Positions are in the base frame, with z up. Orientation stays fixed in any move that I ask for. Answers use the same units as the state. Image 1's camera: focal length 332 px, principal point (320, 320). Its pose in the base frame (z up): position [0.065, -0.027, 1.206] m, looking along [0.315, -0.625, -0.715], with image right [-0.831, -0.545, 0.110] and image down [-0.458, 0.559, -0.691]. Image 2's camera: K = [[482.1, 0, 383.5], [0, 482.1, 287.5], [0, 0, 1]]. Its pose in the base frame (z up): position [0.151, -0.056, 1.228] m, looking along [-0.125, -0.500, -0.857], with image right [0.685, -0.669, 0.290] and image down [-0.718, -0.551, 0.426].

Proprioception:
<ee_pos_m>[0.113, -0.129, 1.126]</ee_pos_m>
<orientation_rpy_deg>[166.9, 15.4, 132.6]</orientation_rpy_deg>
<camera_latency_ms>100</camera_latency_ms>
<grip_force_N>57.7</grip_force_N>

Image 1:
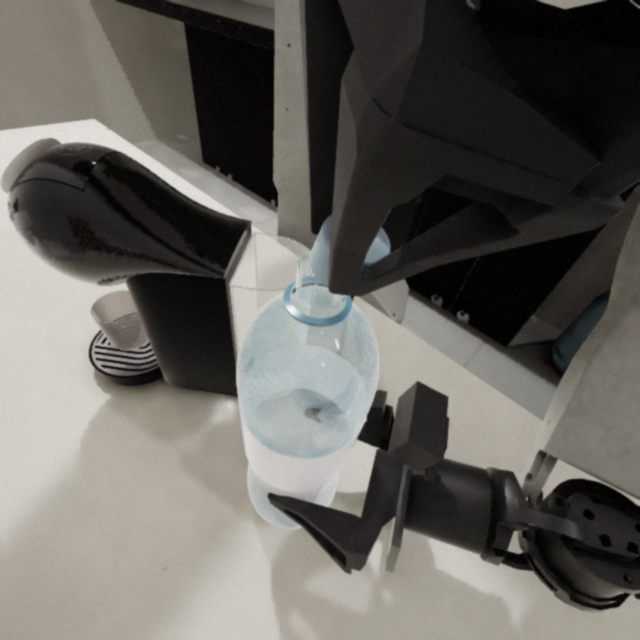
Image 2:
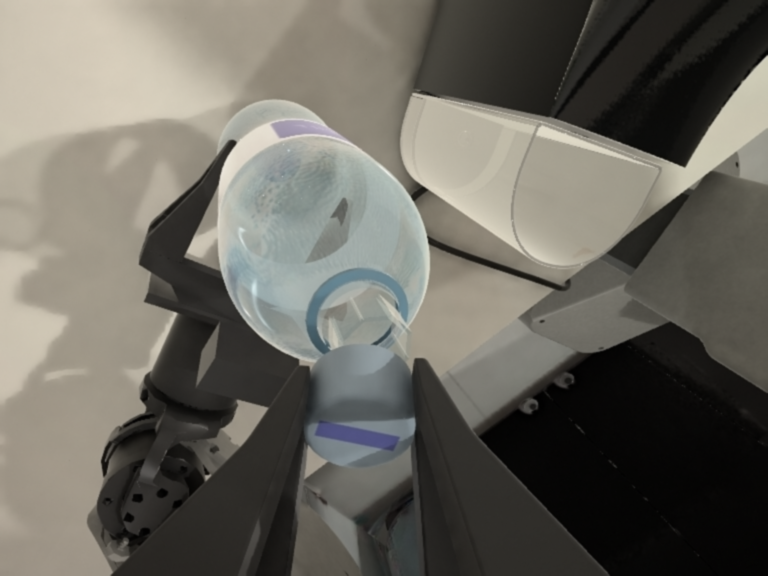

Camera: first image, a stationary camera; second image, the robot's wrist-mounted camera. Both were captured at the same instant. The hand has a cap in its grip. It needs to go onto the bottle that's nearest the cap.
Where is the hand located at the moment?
[0.113, -0.129, 1.126]

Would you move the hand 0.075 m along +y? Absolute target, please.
[0.113, -0.054, 1.126]

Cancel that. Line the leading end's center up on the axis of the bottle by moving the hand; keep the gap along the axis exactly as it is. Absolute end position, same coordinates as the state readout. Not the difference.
[0.122, -0.128, 1.126]
